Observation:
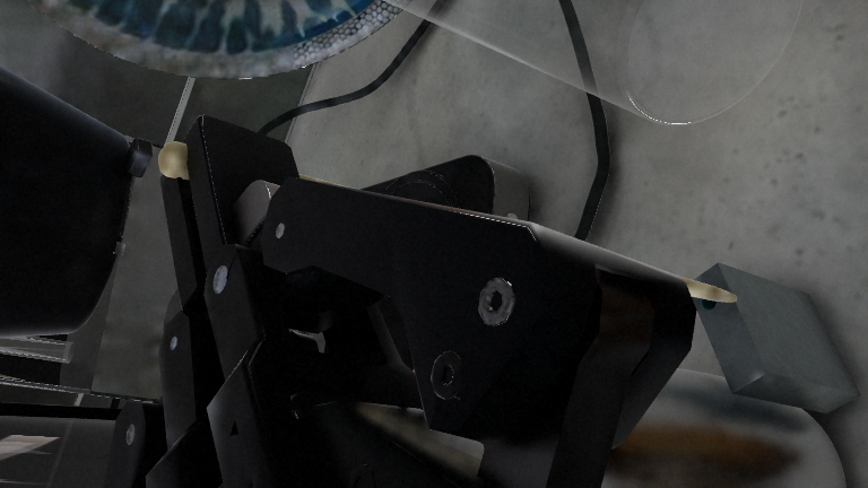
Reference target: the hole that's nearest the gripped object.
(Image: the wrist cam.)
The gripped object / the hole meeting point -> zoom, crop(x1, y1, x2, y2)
crop(670, 240, 790, 360)
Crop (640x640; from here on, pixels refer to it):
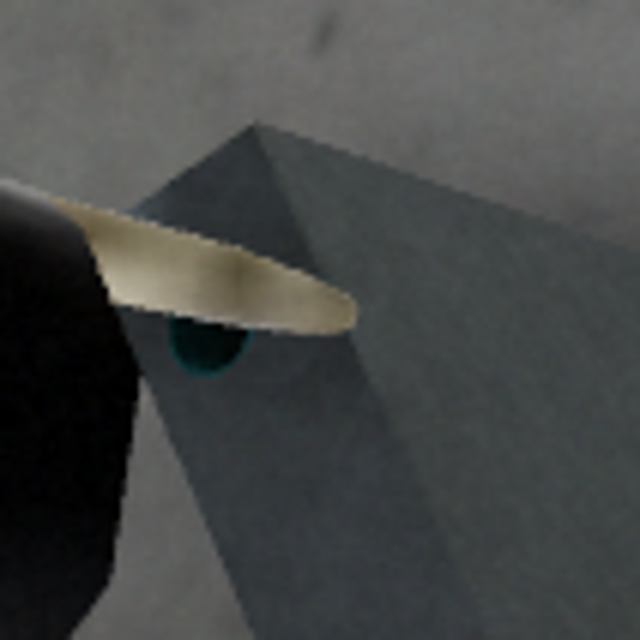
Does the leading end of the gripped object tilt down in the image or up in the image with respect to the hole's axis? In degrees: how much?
Up, 2 degrees
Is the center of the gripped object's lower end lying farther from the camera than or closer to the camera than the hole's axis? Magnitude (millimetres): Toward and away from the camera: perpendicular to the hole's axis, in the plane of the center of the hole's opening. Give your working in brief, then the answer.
Leading end at (345, 314), hole at (209, 328)
Gap along the axis ≈ 0.7 mm
Pushed straight in, it lands at (351, 316)
Its miss has a component of 131.1 px closer to the camera
Scale that way ≈ 12.06 px/mm
Offset = 131.1 / 12.06 = 10.9 mm
Final answer: Closer, 10.9 mm
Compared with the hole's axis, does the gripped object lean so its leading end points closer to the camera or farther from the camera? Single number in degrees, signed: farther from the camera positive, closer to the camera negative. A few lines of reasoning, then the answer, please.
If it were straight, the gripped object would be seen about 37° from end-on
It's seen about 29° from end-on
Its back end leans 37 - 29 = 8° closer to the camera, so its leading end points farther from the camera
Final answer: +8
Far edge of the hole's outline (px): (173, 317)
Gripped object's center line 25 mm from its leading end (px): (154, 267)
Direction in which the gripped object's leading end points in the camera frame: [0.73, 0.16, 0.67]
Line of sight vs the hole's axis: 38 degrees
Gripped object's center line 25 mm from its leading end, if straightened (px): (112, 242)
